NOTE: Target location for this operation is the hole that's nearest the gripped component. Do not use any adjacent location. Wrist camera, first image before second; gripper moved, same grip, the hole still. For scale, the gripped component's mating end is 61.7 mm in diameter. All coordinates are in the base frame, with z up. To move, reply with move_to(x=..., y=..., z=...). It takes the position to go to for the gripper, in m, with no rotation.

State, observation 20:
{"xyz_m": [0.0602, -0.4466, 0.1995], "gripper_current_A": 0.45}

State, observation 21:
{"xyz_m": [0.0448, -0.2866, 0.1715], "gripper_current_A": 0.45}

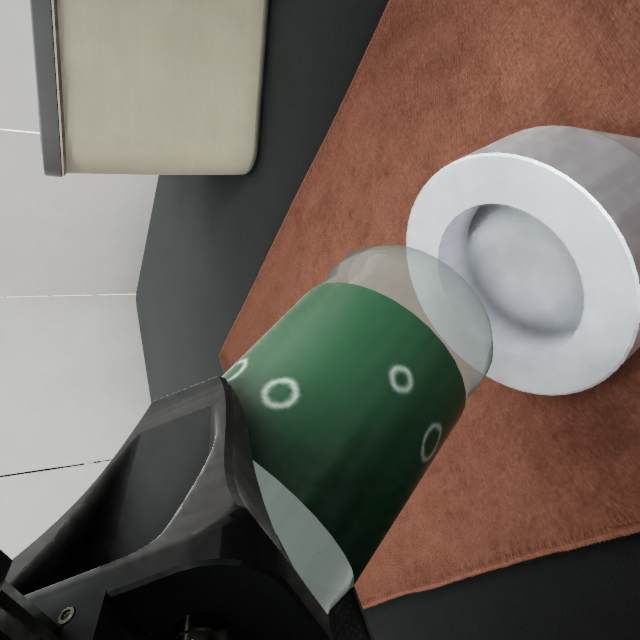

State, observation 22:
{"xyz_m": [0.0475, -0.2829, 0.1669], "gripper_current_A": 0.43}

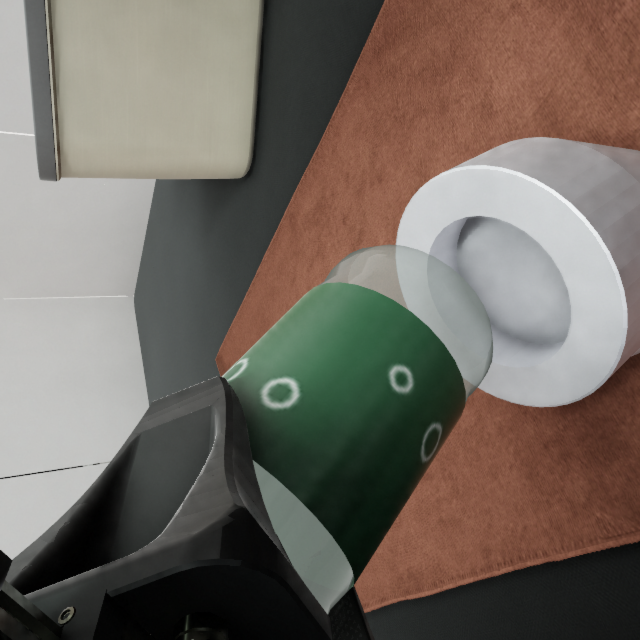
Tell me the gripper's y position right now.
-0.2829
